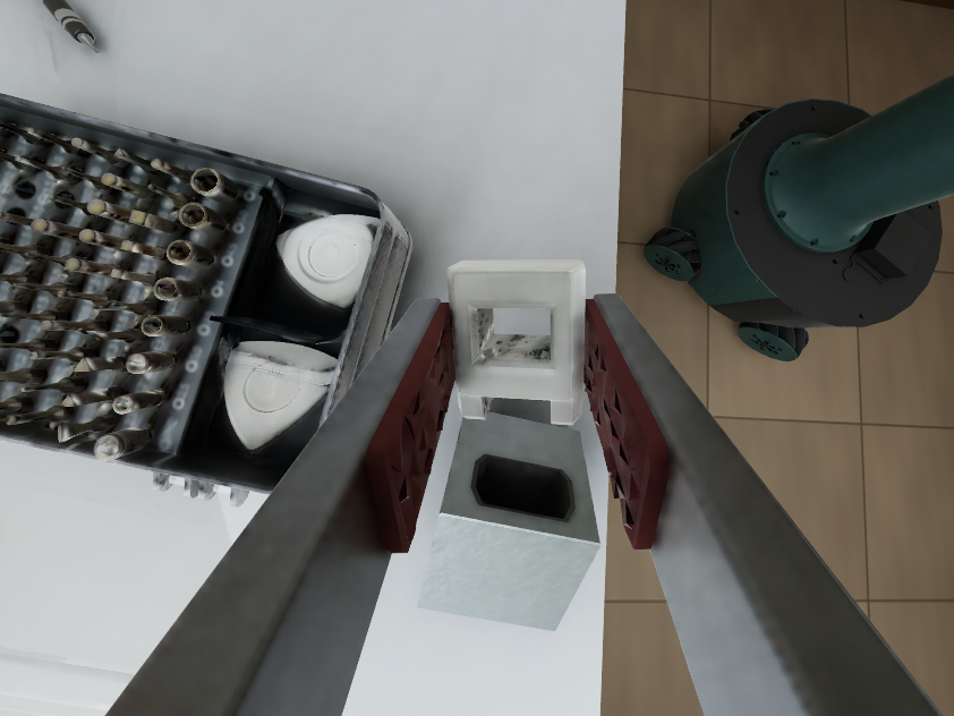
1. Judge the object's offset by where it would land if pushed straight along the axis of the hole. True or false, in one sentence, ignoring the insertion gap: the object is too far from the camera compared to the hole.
False, it is not too far from the camera.
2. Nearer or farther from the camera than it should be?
nearer
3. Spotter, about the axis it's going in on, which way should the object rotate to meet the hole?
Counterclockwise
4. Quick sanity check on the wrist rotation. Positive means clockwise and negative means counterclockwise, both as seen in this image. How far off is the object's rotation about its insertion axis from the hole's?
8°
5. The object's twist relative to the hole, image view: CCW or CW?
CW
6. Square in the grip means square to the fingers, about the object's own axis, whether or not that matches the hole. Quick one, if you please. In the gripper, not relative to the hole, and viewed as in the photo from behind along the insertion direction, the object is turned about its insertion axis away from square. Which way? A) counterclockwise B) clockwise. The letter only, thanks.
B
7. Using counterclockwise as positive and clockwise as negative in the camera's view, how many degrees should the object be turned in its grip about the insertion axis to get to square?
+9°
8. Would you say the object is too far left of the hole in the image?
Yes
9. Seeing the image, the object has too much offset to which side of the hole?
The left
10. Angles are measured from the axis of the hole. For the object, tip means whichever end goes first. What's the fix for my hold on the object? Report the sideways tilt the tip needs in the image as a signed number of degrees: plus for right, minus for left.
-18°
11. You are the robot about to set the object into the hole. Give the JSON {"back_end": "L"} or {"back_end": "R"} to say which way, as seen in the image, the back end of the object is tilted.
{"back_end": "L"}
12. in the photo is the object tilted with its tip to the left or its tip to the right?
right
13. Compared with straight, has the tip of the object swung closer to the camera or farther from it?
closer
